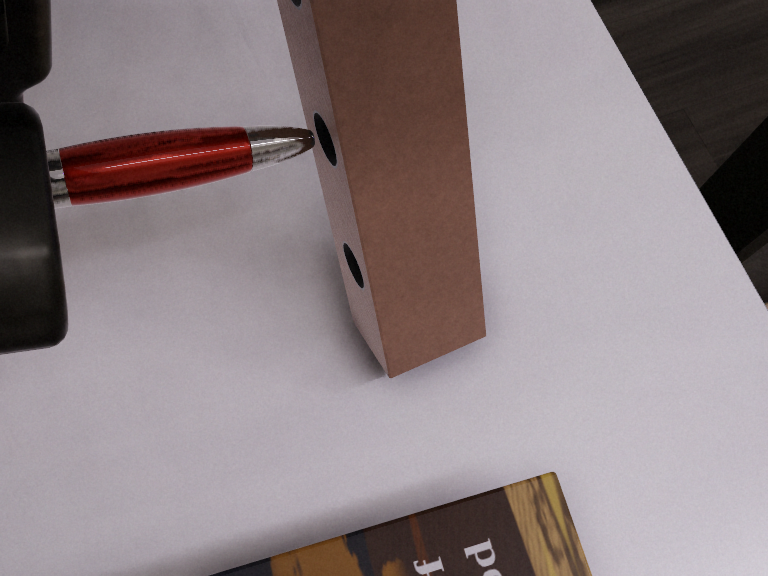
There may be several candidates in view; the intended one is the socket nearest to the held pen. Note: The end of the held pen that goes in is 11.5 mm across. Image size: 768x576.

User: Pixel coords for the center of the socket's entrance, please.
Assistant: (325, 139)
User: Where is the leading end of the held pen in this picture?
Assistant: (312, 138)
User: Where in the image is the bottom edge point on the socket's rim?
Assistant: (335, 166)
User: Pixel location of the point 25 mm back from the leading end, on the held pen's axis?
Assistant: (202, 156)
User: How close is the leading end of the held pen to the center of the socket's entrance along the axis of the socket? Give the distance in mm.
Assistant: 3 mm
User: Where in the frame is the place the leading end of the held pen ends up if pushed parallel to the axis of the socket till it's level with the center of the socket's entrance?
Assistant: (325, 133)
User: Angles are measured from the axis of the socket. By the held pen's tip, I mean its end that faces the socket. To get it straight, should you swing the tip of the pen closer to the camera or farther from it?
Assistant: closer
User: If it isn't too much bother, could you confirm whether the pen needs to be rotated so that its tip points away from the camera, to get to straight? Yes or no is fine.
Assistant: No
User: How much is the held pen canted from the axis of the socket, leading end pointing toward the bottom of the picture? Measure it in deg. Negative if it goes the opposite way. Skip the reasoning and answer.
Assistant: 10
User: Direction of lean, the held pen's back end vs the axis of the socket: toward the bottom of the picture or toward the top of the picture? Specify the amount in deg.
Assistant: 10° up
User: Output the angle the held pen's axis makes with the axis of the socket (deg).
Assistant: 11
